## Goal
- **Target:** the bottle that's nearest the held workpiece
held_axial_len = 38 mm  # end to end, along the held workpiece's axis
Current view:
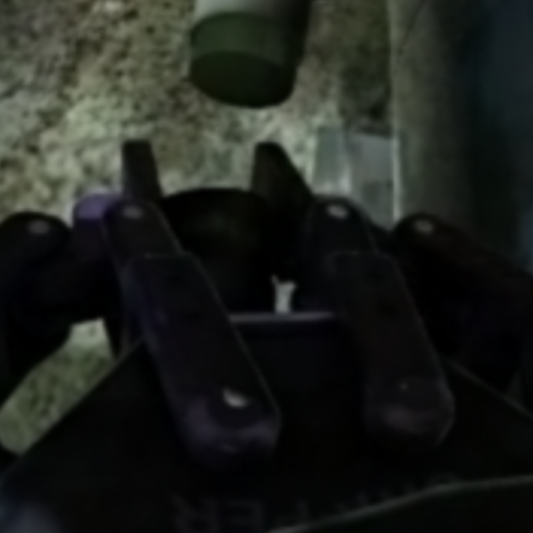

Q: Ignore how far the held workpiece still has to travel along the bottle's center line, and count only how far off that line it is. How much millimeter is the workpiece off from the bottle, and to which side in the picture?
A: 2.1 mm to the left

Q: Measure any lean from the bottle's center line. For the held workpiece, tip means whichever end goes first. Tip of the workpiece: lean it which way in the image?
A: Right

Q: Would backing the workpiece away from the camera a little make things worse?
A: Yes

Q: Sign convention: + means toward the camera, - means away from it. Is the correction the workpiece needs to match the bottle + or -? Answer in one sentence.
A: The correction is +.

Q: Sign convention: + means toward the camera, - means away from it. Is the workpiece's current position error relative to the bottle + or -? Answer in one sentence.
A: The error is -.
